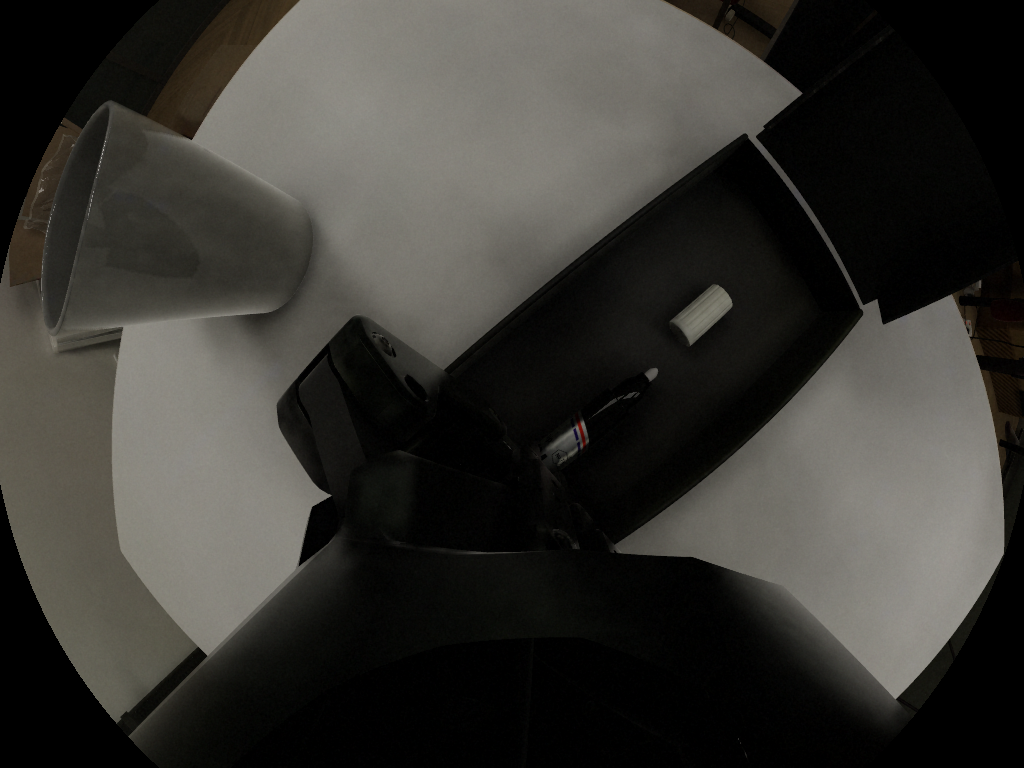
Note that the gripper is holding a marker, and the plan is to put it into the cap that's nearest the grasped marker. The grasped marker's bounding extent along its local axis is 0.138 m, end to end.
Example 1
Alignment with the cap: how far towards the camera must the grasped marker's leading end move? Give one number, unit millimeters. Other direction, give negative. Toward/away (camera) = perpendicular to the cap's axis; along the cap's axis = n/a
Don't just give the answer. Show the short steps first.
Leading end at [657, 368], cap at [678, 334]
Gap along the axis ≈ 17.0 mm
Pushed straight in, it lands at [687, 343]
Its miss has a component of 1.1 px closer to the camera
Scale that way ≈ 0.64 px/mm
Offset = 1.1 / 0.64 = 1.7 mm
Answer: -1.7
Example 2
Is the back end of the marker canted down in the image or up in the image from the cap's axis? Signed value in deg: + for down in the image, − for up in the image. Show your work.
Leading end at [657, 368]
50 mm back along its center line: [564, 444]
If it were straight, that would be at [564, 444]
The difference has a component of 0.6 px down in the image
At about 2.38 px/mm, that's 0.6 / 2.38 = 0.3 mm
Its back end leans asin(0.3 / 50) = 0° that way
Answer: 0
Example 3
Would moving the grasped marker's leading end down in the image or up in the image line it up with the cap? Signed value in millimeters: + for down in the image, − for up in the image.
-5.0
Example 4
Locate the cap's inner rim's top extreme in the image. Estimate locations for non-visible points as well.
[669, 324]
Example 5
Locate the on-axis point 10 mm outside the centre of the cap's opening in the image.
[661, 349]
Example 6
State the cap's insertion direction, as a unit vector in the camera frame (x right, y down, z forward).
[0.76, -0.63, -0.17]
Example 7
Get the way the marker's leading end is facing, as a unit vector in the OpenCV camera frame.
[0.75, -0.63, -0.18]
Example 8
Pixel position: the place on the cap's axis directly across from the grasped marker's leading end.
[649, 359]
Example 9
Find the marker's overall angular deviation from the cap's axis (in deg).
1
